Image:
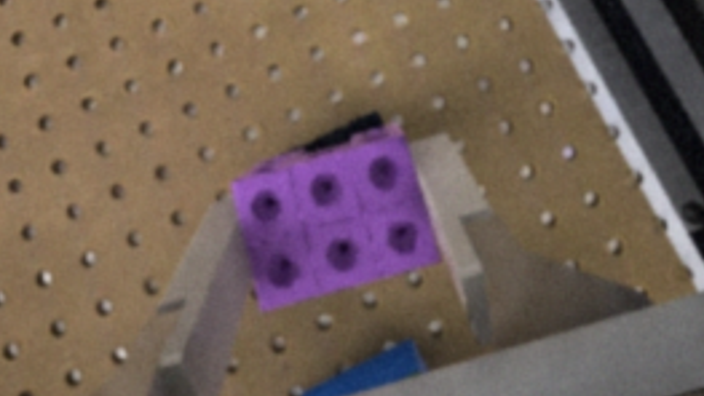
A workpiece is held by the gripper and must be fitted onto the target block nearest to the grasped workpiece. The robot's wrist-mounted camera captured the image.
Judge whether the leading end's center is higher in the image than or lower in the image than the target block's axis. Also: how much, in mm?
2.9 mm lower
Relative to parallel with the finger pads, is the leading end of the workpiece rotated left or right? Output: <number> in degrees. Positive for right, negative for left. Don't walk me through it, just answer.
0.1
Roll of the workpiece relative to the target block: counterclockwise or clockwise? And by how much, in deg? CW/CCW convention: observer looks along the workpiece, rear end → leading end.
9.6 deg clockwise
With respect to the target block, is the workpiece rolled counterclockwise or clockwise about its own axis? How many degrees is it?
9.6 deg clockwise
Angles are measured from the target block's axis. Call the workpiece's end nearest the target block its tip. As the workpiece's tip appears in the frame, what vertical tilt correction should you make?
Tip tilted down
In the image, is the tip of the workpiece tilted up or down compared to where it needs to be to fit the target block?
up
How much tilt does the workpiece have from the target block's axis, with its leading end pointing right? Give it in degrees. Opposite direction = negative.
0.9
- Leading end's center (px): (341, 191)
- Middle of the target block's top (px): (340, 178)
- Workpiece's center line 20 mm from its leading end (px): (338, 204)
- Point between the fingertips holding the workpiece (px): (335, 189)
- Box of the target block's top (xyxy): [264, 109, 417, 250]
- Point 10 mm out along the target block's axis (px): (338, 182)
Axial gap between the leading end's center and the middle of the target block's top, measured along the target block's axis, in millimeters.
Can't tell exactly from nearly end-on: about 0 to 22 mm. A look from the side would help.
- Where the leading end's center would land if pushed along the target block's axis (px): (343, 185)
